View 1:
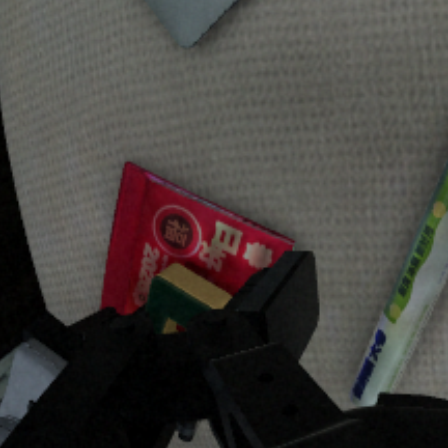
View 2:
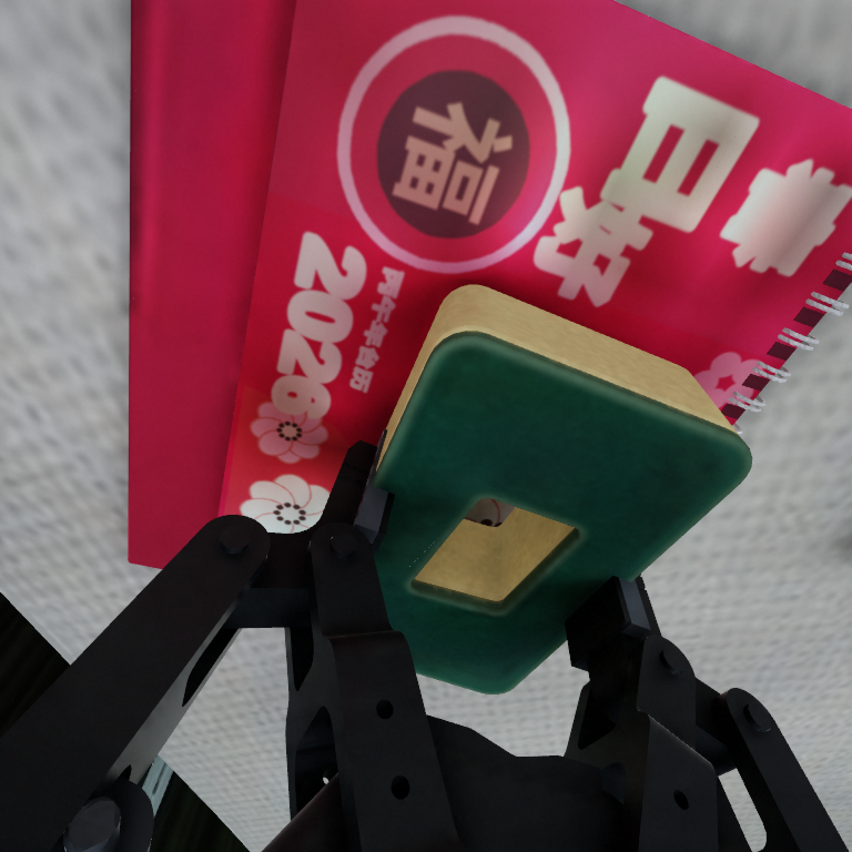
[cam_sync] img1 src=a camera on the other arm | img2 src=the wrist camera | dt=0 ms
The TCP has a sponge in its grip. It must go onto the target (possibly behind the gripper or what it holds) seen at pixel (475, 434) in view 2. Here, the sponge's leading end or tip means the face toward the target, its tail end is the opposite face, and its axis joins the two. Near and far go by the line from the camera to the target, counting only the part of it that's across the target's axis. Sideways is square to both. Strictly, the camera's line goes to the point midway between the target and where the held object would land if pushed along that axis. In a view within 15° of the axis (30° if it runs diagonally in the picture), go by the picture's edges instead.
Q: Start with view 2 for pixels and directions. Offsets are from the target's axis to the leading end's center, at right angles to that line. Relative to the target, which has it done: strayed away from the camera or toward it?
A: away
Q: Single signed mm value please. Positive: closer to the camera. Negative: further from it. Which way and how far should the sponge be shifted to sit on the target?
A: 10
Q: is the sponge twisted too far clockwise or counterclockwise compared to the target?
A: clockwise
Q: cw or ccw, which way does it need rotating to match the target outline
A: ccw
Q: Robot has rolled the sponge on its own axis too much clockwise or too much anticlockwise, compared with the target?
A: clockwise
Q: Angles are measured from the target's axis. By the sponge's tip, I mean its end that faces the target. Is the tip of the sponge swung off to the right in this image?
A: Yes.
